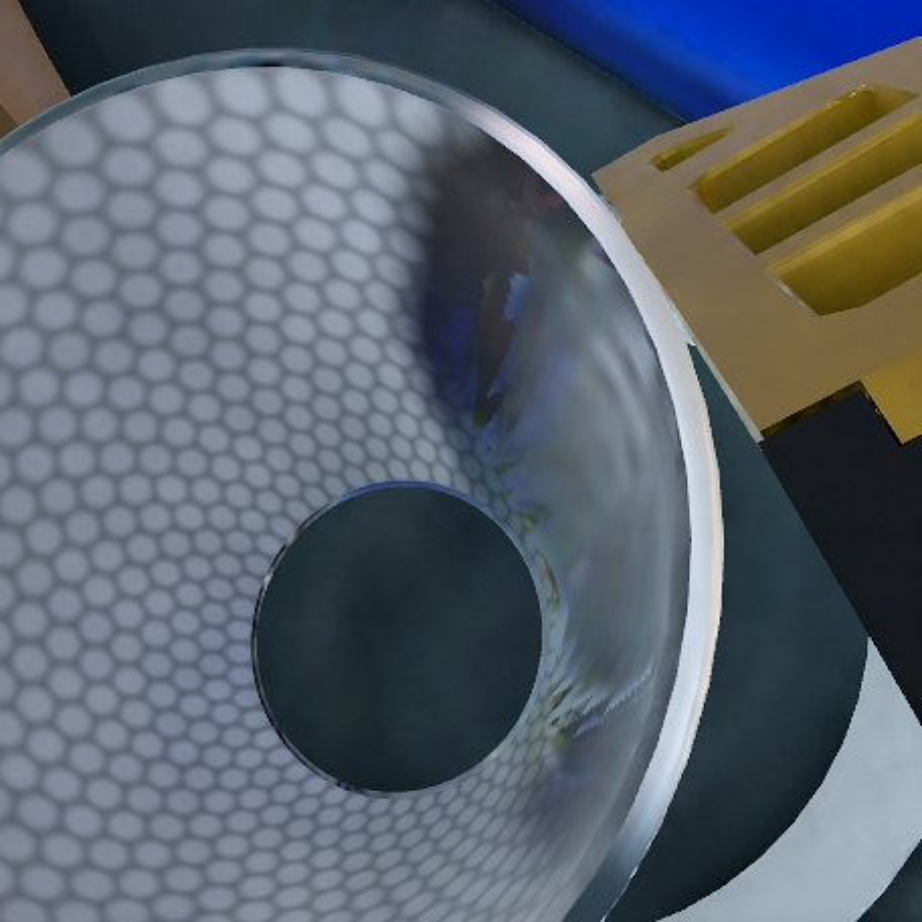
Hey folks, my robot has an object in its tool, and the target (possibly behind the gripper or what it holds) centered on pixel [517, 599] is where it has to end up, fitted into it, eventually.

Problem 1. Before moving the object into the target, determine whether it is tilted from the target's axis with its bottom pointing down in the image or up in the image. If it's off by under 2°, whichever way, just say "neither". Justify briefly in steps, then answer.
Bottom at x=393, y=635
30 mm back along its center line: x=253, y=586
If it were straight, that would be at x=274, y=527
The difference has a component of 53.6 px down in the image
At about 12.06 px/mm, that's 53.6 / 12.06 = 4.4 mm
Its top leans asin(4.4 / 30) = 8° that way, so its bottom points up in the image
Answer: up
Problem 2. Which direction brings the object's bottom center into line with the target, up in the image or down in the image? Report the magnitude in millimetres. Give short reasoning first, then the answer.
Bottom at x=393, y=635, target at x=517, y=599
Gap along the axis ≈ 19.9 mm
Pushed straight in, it lands at x=451, y=688
Its miss has a component of 80.8 px down in the image
Scale that way ≈ 9.08 px/mm
Offset = 80.8 / 9.08 = 8.9 mm
Answer: 8.9 mm up
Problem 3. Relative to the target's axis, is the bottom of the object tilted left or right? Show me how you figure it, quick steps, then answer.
Bottom at x=393, y=635
30 mm back along its center line: x=253, y=586
If it were straight, that would be at x=274, y=527
The difference has a component of 22.7 px left
At about 11.97 px/mm, that's 22.7 / 11.97 = 1.9 mm
Its top leans asin(1.9 / 30) = 4° that way, so its bottom points right
Answer: right
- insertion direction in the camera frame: [0.38, 0.39, 0.84]
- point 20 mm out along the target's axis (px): x=466, y=536
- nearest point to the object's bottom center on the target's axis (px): x=466, y=536
